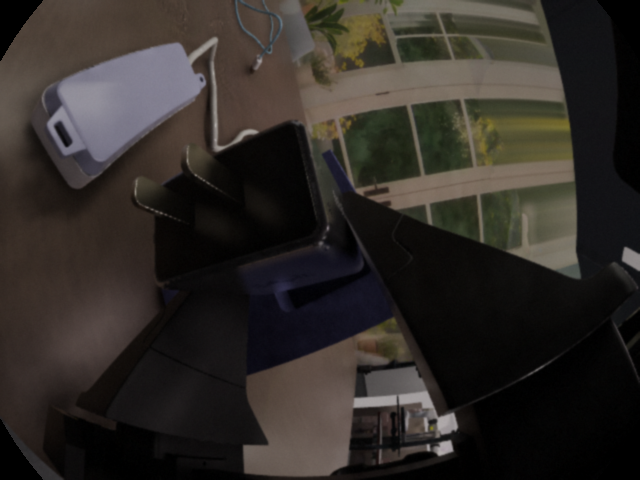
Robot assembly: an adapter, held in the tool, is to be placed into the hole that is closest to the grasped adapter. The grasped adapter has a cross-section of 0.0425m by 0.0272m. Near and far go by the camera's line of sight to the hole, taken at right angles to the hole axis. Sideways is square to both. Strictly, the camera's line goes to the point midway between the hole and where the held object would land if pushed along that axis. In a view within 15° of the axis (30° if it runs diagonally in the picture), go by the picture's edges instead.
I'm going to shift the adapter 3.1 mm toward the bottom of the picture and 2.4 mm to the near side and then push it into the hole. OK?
No. Twist the adapter 12 deg counterclockwise, as seen from its back end. Then make that move, and slide it straight in.

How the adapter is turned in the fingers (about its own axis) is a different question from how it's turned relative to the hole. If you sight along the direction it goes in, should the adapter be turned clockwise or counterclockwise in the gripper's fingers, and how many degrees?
Counterclockwise, 5 degrees

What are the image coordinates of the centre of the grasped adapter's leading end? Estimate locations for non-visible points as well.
(302, 250)

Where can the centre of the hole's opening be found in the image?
(313, 263)

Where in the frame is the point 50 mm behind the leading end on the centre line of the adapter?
(221, 208)

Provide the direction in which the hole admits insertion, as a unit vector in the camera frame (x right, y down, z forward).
[0.25, 0.20, 0.95]

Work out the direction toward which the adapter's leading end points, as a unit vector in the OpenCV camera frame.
[0.27, 0.21, 0.94]

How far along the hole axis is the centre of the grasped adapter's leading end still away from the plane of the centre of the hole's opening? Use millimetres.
12.6 mm

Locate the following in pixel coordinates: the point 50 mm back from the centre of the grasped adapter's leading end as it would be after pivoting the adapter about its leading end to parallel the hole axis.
(225, 209)

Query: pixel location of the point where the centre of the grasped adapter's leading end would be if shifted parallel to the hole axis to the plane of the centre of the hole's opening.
(312, 254)
